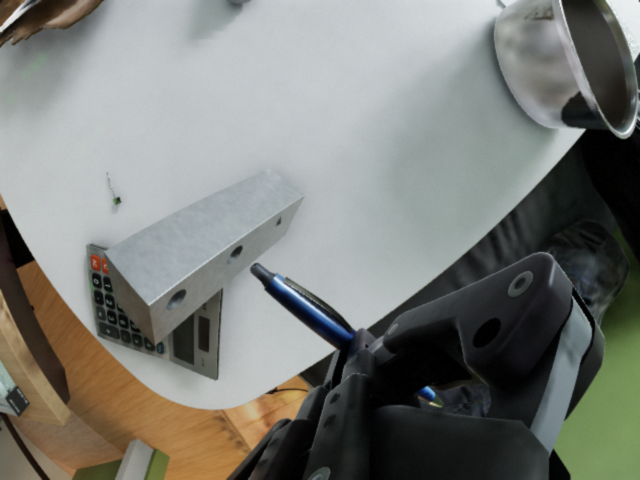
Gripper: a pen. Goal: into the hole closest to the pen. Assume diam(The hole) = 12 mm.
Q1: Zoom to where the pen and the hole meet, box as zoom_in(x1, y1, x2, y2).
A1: zoom_in(220, 180, 340, 300)
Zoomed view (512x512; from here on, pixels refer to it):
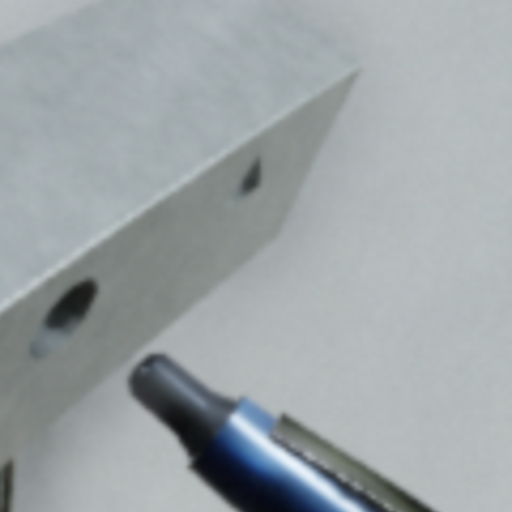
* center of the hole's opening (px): [63, 319]
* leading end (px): [136, 365]
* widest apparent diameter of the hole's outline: 100 px
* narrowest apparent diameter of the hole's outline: 31 px
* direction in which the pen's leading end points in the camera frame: [-0.76, -0.64, -0.11]
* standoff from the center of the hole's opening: 13.2 mm
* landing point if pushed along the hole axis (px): [46, 291]
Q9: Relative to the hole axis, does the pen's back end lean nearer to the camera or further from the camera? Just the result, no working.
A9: further
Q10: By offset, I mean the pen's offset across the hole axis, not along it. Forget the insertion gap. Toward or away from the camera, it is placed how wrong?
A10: Too much toward the camera
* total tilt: 13°
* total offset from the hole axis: 11.1 mm
